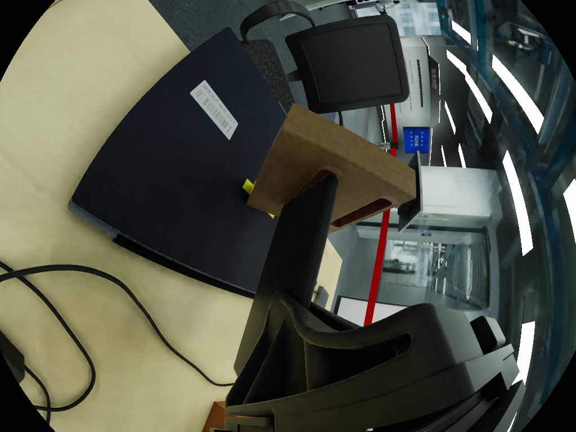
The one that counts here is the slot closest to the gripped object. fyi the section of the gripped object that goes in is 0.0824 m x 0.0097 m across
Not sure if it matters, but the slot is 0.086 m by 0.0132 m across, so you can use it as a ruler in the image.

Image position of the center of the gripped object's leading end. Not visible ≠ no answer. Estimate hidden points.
(306, 193)

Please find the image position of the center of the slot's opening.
(306, 194)

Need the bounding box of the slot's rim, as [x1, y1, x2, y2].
[284, 170, 337, 209]

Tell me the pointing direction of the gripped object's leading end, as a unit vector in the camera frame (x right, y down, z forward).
[0.27, -0.90, 0.35]

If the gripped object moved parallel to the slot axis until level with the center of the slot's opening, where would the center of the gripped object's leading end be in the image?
(306, 192)

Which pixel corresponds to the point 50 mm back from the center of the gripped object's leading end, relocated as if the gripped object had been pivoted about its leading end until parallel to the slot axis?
(291, 252)

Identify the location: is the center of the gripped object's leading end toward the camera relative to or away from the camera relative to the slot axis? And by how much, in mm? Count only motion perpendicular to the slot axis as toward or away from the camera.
Toward, 3.0 mm

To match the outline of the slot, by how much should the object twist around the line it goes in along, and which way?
Anticlockwise, 5°.
